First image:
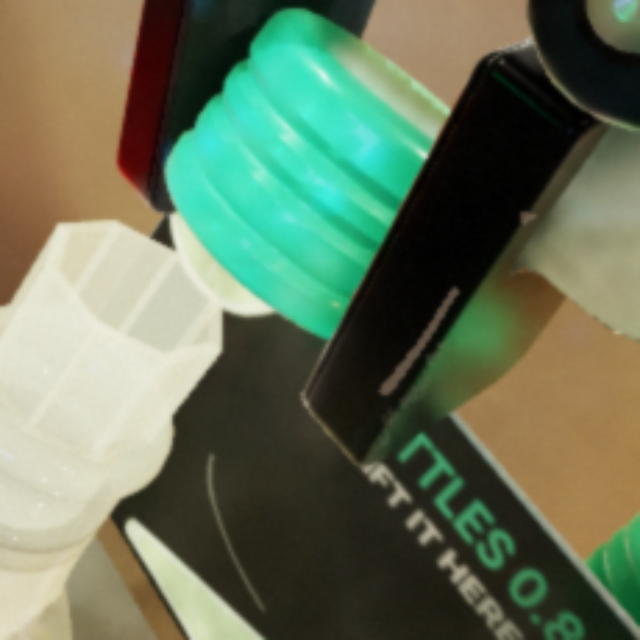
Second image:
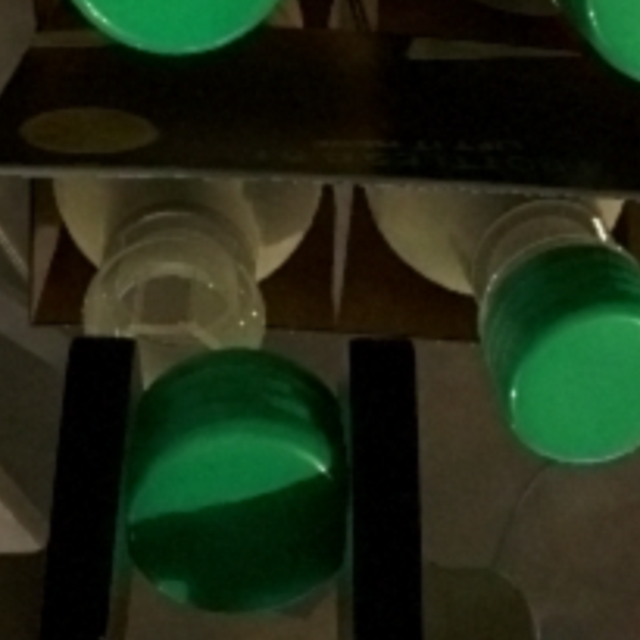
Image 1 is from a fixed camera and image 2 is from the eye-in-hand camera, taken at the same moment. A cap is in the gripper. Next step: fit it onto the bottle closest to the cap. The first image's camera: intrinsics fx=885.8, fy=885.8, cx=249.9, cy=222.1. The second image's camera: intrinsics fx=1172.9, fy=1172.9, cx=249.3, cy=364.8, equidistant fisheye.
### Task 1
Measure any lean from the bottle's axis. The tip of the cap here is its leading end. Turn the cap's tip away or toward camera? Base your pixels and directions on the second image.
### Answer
toward
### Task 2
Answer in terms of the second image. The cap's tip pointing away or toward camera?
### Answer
away
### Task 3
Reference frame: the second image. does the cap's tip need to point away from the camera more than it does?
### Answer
no
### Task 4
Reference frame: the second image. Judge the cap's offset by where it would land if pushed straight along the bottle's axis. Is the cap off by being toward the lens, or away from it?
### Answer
Toward the lens, 2.2 mm.
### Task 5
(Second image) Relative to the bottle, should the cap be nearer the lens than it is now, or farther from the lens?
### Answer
Farther
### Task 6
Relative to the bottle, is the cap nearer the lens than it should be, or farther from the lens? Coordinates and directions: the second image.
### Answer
Nearer
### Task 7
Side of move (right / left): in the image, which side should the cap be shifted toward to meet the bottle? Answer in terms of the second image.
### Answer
Left
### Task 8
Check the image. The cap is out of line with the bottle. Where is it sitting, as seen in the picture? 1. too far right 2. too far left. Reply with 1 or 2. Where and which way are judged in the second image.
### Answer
1
